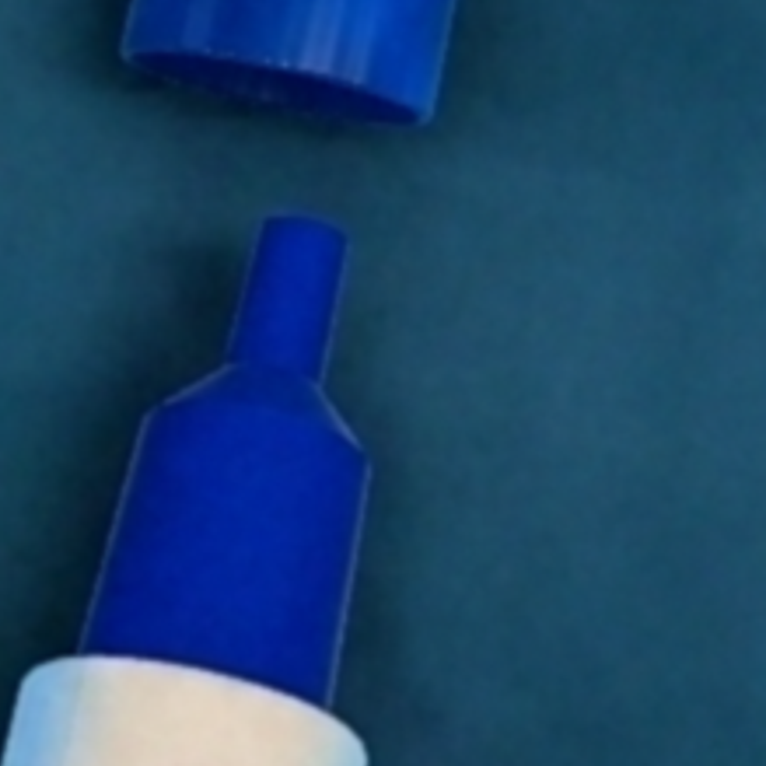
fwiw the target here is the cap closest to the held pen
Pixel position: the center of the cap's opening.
(274, 89)
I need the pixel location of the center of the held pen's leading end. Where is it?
(304, 236)
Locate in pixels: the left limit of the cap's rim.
(130, 57)
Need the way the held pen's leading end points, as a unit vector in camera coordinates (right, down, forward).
[0.22, -0.95, 0.24]
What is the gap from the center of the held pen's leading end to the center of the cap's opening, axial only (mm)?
6.3
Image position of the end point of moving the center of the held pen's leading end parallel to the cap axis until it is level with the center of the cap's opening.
(335, 94)
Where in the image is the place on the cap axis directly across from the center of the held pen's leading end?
(244, 228)
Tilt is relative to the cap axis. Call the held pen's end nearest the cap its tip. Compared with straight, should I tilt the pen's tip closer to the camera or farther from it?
Closer to the camera.
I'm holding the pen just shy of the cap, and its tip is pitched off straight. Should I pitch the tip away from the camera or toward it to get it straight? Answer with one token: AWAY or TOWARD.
TOWARD
